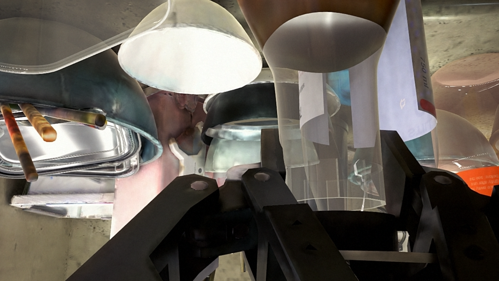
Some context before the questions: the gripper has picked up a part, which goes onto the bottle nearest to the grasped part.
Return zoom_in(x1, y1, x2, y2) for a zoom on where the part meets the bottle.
zoom_in(220, 91, 410, 281)
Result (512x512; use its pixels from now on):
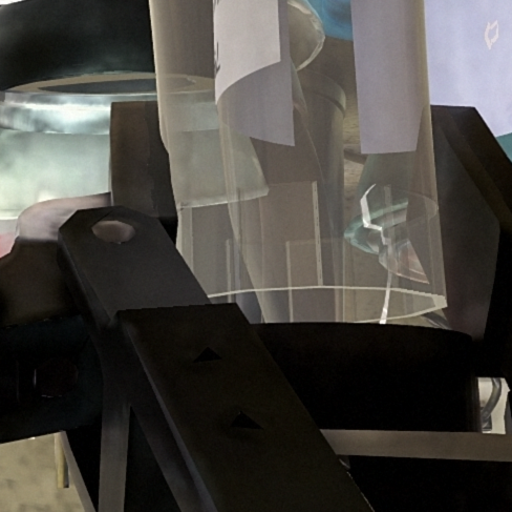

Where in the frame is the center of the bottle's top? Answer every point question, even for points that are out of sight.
(303, 308)

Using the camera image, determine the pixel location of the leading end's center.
(309, 340)

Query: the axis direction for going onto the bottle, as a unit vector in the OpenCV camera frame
[0.00, -0.96, 0.29]

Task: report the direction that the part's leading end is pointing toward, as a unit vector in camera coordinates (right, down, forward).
[0.02, -0.96, 0.27]

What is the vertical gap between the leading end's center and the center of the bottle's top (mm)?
4 mm

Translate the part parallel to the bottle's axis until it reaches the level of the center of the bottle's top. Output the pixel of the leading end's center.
(307, 312)

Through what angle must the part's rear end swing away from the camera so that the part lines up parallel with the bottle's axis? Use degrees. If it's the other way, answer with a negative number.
-1

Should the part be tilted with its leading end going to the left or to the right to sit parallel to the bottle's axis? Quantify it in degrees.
Left, 1°

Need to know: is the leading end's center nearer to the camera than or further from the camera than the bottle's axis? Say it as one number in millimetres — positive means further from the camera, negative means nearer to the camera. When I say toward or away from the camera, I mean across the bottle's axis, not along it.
5

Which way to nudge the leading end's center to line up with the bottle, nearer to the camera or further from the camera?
Nearer

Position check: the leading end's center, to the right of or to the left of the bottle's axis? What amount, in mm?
0 mm
